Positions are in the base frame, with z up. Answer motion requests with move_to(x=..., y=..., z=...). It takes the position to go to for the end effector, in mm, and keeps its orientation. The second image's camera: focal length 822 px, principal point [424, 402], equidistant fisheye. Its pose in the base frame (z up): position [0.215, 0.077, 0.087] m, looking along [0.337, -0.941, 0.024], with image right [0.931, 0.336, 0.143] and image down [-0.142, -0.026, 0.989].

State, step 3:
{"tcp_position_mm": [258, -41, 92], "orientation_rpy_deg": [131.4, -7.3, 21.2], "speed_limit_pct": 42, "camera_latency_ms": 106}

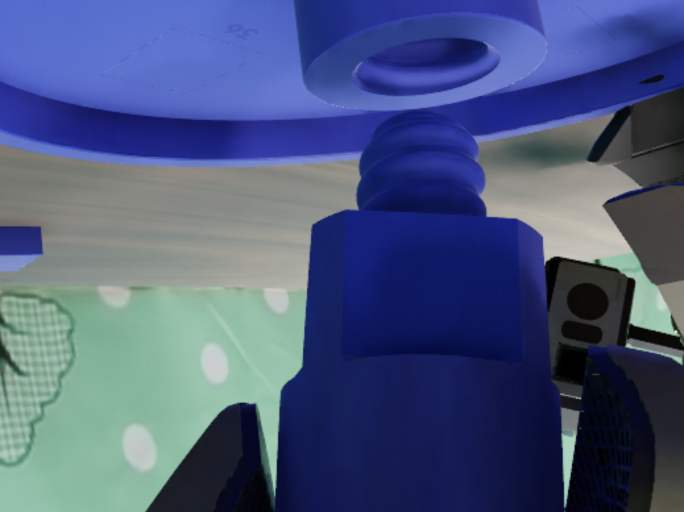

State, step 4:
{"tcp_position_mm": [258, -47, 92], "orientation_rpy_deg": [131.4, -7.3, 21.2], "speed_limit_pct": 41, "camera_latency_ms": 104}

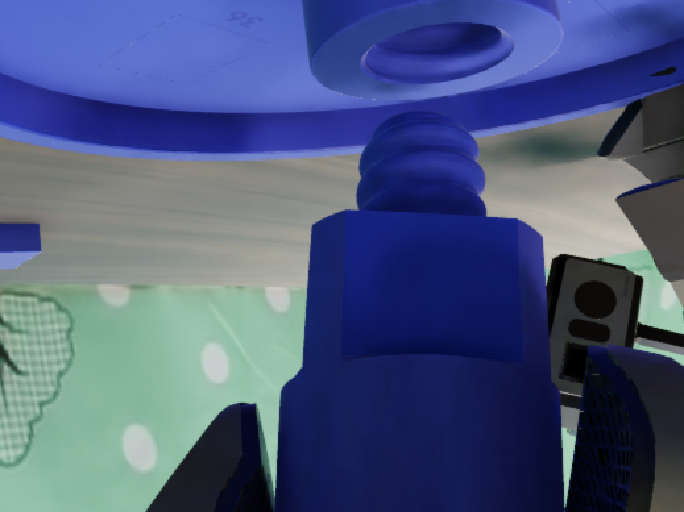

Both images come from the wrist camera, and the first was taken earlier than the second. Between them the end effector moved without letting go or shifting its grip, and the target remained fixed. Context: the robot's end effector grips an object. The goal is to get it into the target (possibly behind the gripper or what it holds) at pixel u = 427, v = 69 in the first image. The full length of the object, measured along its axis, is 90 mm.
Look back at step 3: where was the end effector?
[258, -41, 92]

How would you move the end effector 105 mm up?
move_to(x=258, y=-47, z=197)
